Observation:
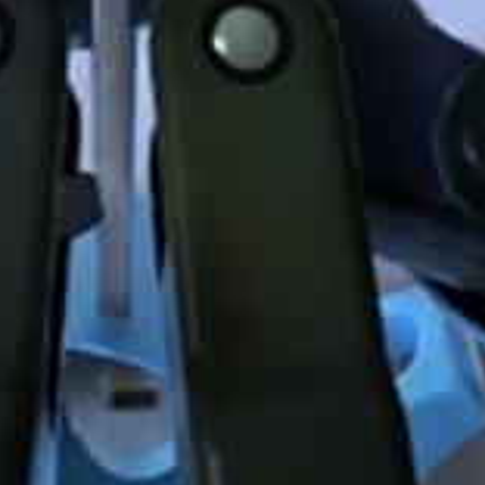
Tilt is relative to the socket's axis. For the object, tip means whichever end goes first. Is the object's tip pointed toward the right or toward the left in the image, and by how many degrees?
Toward the left, 4°
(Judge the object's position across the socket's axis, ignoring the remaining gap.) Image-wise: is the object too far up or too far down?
Too far up
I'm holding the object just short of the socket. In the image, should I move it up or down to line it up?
down
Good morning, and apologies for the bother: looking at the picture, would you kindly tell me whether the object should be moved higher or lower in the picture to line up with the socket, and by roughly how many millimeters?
Lower, by 6 mm
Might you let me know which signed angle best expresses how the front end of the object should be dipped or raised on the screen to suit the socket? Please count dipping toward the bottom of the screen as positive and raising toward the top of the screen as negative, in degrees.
-8°
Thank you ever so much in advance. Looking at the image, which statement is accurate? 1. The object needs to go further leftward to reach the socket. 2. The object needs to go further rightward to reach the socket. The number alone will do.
2
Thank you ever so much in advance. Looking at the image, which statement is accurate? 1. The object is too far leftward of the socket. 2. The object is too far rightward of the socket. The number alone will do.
1
